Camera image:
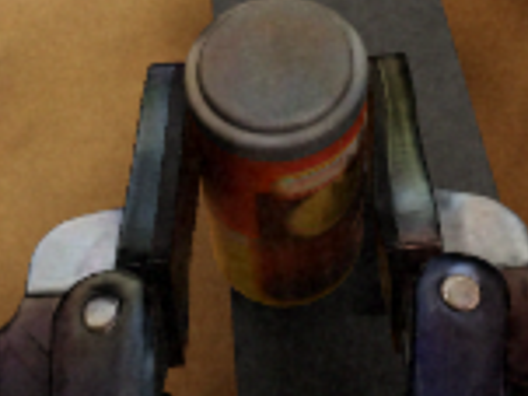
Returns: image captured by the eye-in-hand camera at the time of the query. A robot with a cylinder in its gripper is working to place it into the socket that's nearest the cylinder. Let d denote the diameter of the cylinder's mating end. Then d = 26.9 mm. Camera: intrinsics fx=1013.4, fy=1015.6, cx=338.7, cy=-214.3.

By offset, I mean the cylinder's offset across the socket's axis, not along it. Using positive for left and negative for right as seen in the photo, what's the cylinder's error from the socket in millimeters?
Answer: +14.7 mm

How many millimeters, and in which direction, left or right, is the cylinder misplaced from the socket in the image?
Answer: 14.7 mm, left
